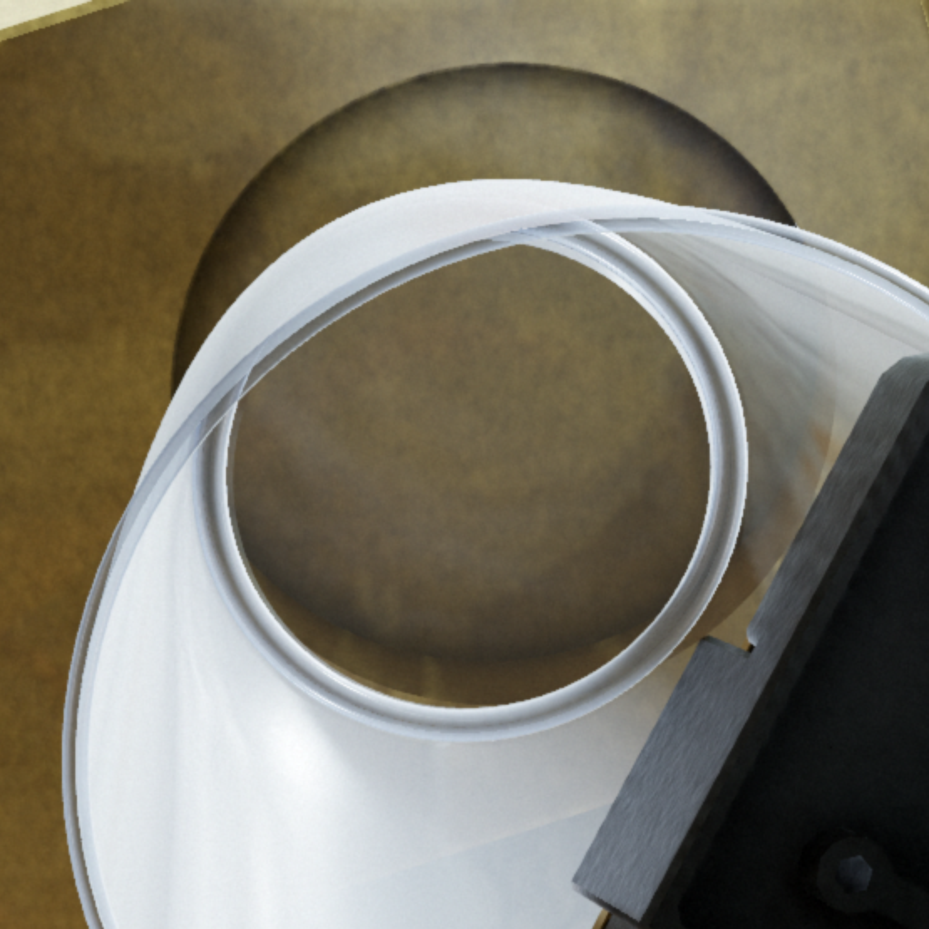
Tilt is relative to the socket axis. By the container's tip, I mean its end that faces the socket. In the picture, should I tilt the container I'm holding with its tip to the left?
No
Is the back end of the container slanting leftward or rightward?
It slants rightward.
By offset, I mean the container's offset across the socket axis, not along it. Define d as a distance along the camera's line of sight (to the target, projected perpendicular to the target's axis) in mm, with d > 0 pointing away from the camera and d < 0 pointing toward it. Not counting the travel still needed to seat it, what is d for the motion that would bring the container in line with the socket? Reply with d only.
-5
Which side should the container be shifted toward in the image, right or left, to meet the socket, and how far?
Right, 5 mm
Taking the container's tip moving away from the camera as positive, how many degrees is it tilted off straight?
3°
